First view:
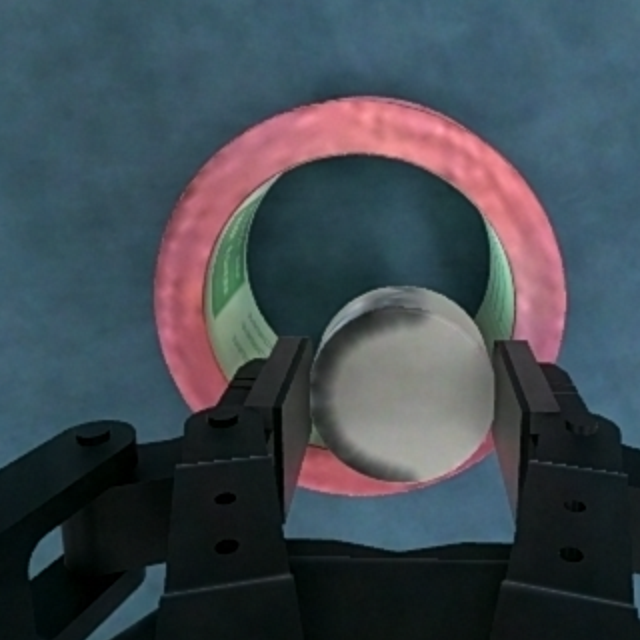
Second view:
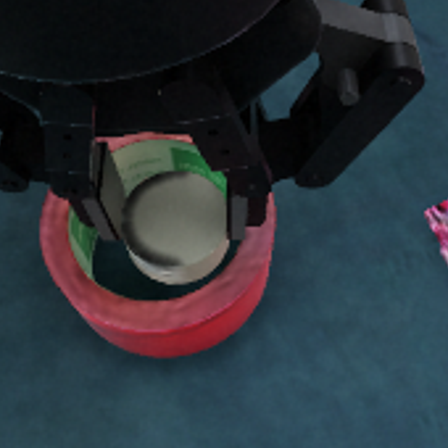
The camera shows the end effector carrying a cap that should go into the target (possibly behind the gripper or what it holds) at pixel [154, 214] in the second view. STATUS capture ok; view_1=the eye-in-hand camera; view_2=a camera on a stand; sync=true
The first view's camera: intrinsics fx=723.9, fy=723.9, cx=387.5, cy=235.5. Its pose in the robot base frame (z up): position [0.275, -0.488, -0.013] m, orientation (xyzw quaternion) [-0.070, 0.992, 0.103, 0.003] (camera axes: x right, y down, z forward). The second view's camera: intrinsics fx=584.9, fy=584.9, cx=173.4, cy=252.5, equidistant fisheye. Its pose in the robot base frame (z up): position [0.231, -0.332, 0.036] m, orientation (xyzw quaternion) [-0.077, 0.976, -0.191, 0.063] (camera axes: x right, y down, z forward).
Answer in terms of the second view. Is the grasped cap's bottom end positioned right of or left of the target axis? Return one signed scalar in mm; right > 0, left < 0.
7.0

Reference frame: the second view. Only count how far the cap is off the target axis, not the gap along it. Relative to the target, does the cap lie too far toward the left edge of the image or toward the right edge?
It lies too far toward the right edge.

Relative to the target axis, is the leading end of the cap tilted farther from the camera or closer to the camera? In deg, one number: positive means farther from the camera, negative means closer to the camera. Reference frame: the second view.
-1

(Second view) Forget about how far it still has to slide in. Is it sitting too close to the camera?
Yes

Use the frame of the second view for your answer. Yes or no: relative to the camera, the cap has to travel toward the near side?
No
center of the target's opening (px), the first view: [358, 309]
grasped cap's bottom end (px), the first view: [402, 367]
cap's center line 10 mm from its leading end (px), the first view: [402, 383]
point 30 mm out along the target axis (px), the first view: [349, 355]
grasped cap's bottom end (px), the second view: [178, 236]
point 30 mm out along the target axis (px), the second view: [144, 178]
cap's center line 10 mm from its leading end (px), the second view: [175, 225]
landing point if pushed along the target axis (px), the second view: [179, 241]
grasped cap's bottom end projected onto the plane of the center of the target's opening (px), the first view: [402, 359]
